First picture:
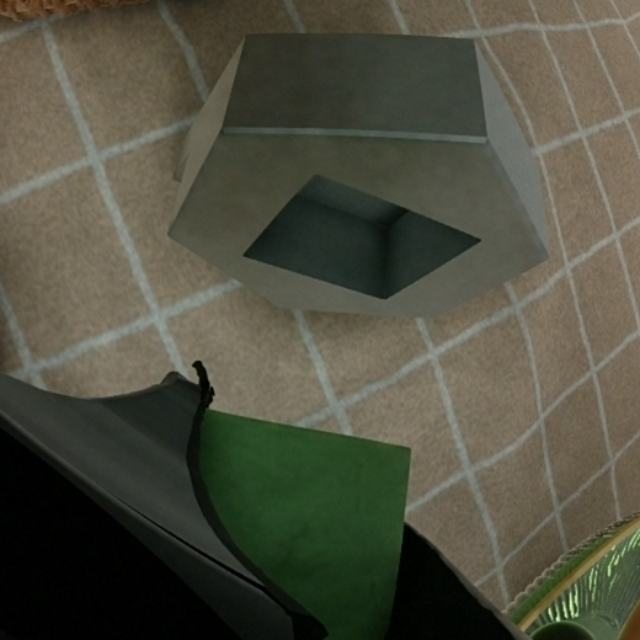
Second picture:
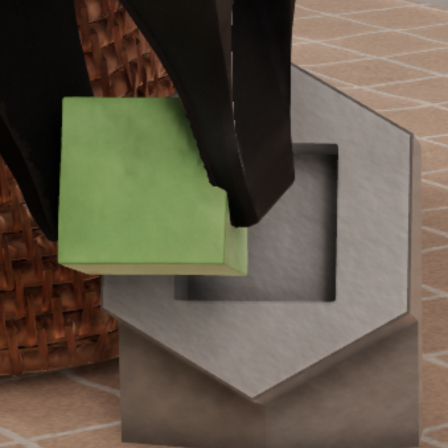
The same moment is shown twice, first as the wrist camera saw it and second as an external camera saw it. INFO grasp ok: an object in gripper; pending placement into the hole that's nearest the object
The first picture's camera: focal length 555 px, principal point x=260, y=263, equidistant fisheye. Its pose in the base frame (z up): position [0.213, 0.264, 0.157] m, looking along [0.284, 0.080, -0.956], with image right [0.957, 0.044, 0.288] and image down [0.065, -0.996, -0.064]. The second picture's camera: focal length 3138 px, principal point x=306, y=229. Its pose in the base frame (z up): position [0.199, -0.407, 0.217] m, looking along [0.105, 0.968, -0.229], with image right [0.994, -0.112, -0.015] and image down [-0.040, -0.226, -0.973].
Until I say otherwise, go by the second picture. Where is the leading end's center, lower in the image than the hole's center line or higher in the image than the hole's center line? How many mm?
1.5 mm higher
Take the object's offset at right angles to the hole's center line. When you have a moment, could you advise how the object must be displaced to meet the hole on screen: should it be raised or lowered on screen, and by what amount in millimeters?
Lowered, 1.5 mm
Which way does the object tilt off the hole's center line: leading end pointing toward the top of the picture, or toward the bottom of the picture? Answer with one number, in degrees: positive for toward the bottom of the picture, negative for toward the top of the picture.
0
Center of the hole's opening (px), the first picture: x=355, y=248
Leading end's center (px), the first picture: x=266, y=434
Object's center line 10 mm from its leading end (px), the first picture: x=256, y=494
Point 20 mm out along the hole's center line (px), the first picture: x=347, y=342
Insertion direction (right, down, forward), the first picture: [0.15, -0.88, 0.44]
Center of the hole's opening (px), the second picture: x=256, y=221
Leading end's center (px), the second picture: x=168, y=196
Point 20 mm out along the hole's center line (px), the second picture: x=244, y=212
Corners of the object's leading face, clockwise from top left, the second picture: x=89, y=117, x=250, y=117, x=247, y=276, x=86, y=274
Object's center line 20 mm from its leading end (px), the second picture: x=153, y=186
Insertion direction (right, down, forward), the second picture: [0.11, 0.10, 0.99]
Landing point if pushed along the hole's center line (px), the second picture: x=196, y=215
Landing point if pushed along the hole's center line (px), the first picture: x=296, y=224
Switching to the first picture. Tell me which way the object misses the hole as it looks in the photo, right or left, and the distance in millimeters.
Left, 12.0 millimeters
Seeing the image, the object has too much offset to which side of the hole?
The left
